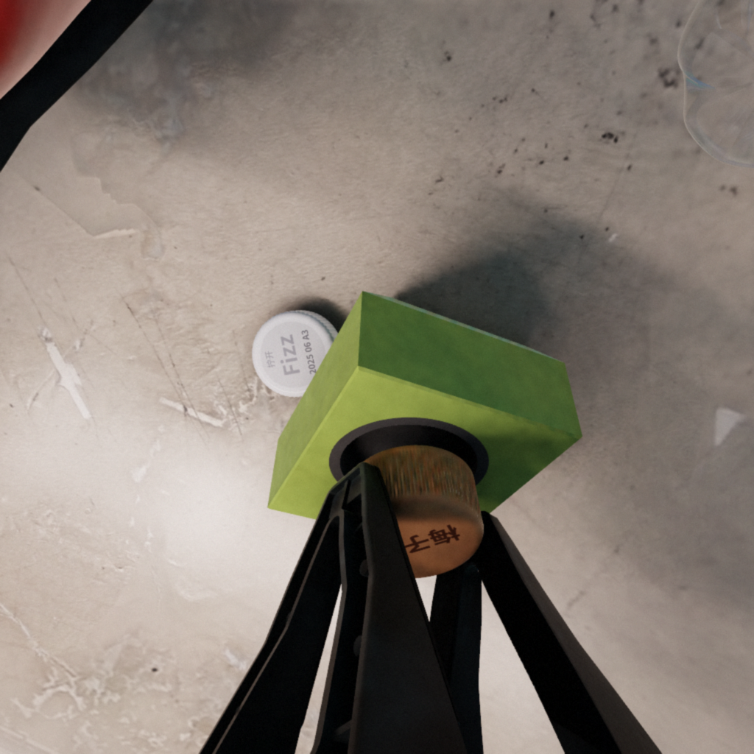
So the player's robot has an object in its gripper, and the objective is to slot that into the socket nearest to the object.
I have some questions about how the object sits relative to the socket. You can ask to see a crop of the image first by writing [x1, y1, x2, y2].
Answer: [240, 360, 520, 640]
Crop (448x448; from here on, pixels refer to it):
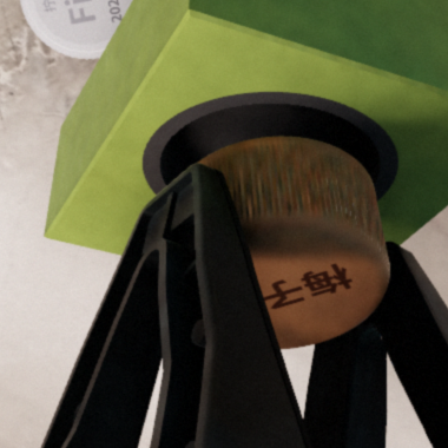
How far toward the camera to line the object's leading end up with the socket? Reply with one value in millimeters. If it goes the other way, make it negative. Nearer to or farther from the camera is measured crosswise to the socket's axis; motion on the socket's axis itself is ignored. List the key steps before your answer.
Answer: Leading end at [272, 206], socket at [269, 169]
Gap along the axis ≈ 5.9 mm
Pushed straight in, it lands at [272, 171]
Its miss has a component of 2.2 px away from the camera
Scale that way ≈ 3.67 px/mm
Offset = 2.2 / 3.67 = 0.6 mm
Answer: 0.6
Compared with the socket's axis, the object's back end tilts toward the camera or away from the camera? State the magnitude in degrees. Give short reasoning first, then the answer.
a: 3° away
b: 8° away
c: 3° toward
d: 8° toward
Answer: If it were straight, the object would be seen about 59° from end-on
It's seen about 51° from end-on
Its back end leans 59 - 51 = 8° toward the camera, so its leading end points away from the camera
Answer: d
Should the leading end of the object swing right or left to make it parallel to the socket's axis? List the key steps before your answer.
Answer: Leading end at [272, 206]
10 mm back along its center line: [279, 262]
If it were straight, that would be at [273, 268]
The difference has a component of 5.6 px right
At about 7.2 px/mm, that's 5.6 / 7.2 = 0.8 mm
Its back end leans asin(0.8 / 10) = 5° that way, so its leading end points left
Answer: Right
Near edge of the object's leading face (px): [270, 135]
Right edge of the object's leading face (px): [374, 199]
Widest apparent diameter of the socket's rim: 220 px
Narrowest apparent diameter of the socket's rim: 121 px
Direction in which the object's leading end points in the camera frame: [-0.05, -0.65, 0.76]
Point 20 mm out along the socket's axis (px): [271, 293]
